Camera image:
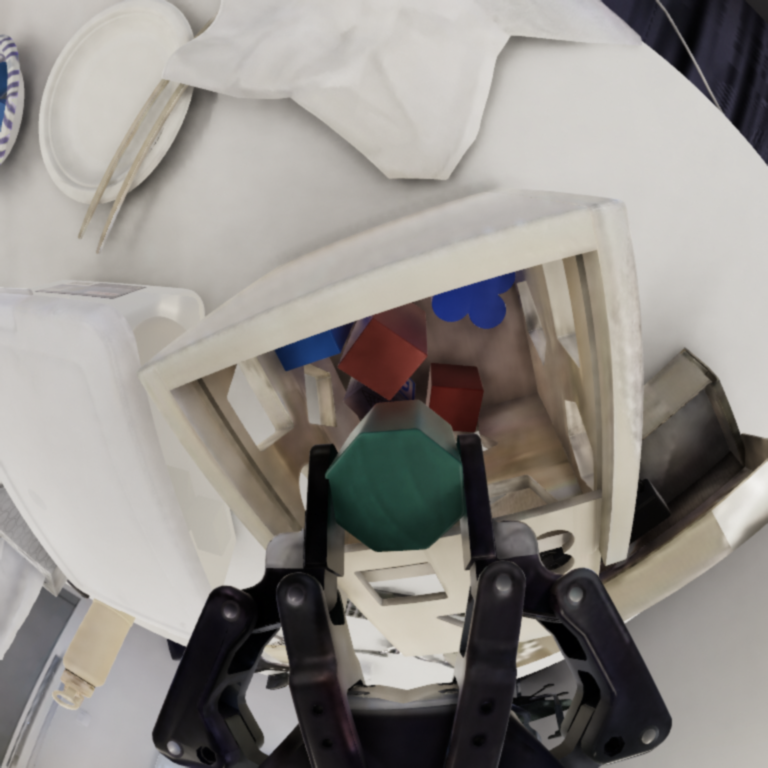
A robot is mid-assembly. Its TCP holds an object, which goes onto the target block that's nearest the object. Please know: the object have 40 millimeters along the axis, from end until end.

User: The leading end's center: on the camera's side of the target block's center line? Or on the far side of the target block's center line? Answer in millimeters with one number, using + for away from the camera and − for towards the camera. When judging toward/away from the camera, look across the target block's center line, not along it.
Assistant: 16
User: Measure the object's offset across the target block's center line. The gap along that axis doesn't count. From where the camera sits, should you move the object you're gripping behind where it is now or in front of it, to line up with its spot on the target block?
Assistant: In front
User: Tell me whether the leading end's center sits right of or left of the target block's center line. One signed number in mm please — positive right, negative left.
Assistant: 13
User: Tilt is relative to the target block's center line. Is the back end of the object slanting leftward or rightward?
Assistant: It slants leftward.
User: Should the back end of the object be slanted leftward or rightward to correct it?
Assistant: It should be slanted rightward.
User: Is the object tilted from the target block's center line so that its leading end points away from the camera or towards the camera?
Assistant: Away
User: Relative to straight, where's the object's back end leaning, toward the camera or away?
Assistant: It's leaning toward the camera.
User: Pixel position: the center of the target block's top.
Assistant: [381, 362]
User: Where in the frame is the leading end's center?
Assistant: [402, 450]
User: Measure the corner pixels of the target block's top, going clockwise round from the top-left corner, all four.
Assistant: [372, 317], [428, 356], [389, 402], [335, 368]
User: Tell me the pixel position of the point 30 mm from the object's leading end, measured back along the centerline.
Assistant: [397, 482]
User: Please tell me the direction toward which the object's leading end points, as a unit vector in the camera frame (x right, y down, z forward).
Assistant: [0.10, -0.16, 0.98]
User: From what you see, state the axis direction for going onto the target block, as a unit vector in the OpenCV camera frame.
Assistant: [0.09, -0.49, 0.87]
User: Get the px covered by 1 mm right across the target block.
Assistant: 2.3
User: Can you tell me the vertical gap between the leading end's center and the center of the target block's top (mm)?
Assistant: 39 mm
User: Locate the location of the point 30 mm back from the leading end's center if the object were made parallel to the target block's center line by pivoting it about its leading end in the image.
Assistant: [397, 510]
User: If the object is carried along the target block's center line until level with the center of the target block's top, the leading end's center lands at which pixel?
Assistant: [406, 396]
